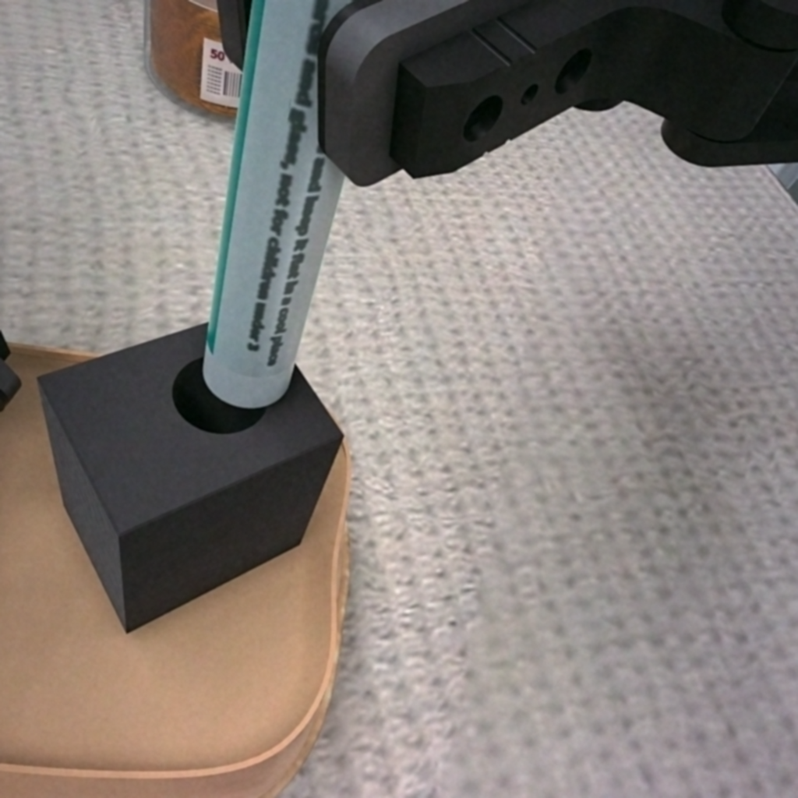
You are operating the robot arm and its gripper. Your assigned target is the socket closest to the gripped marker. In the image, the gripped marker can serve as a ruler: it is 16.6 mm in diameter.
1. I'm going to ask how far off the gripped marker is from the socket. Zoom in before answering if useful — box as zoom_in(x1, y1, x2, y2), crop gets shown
zoom_in(0, 100, 440, 540)
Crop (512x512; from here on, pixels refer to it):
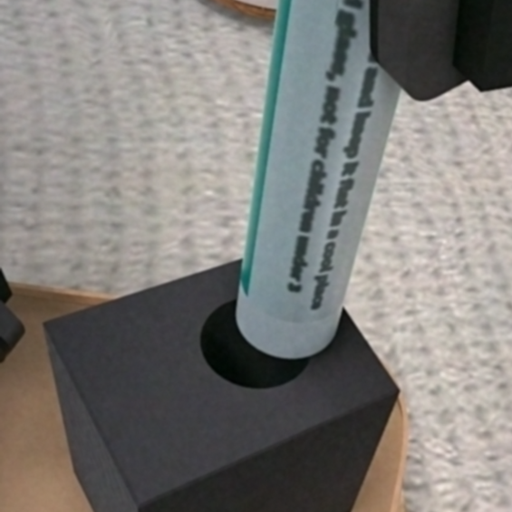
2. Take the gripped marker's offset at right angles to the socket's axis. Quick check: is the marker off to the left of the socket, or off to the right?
It's off to the right.
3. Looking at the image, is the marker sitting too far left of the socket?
No
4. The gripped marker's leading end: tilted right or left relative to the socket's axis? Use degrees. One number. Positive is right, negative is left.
-1
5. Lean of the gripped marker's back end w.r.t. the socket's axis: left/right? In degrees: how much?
1° right
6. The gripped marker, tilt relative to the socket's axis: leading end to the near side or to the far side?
Near side
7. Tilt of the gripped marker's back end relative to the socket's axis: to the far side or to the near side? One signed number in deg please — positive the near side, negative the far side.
-3
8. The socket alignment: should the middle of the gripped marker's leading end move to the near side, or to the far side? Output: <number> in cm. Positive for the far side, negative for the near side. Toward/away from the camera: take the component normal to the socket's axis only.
-0.47
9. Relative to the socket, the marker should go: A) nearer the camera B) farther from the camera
A
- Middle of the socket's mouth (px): (257,341)
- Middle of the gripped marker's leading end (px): (287,319)
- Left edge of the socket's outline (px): (200,332)
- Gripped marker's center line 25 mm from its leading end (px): (308,214)
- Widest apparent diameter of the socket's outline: 114 px
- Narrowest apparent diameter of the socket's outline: 91 px
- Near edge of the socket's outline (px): (249,388)
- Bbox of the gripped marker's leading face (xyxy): [235, 281, 336, 360]
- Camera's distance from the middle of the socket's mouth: 14.6 cm
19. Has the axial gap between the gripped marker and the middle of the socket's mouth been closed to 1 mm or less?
Yes
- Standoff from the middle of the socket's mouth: 0.08 cm
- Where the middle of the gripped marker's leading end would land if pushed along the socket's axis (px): (286,322)
